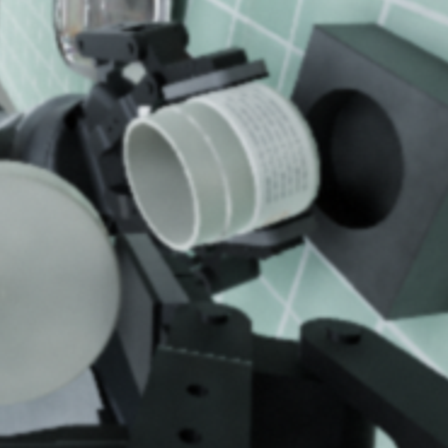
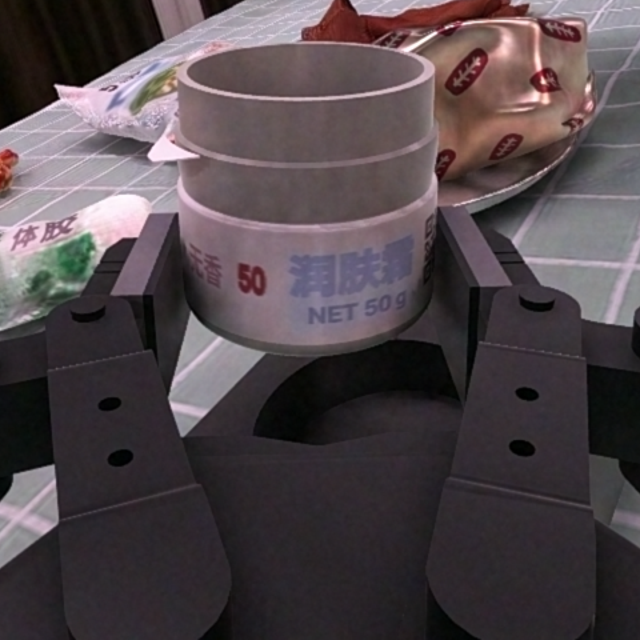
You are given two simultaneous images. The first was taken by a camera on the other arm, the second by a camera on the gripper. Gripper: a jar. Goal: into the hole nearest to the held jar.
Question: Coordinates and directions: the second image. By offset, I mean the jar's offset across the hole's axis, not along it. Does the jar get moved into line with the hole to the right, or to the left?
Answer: right
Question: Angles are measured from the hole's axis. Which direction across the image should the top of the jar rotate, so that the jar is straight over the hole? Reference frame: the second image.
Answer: Left
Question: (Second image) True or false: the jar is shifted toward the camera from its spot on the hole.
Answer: False
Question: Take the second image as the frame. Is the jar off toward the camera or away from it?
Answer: away
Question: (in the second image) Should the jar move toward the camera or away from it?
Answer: toward
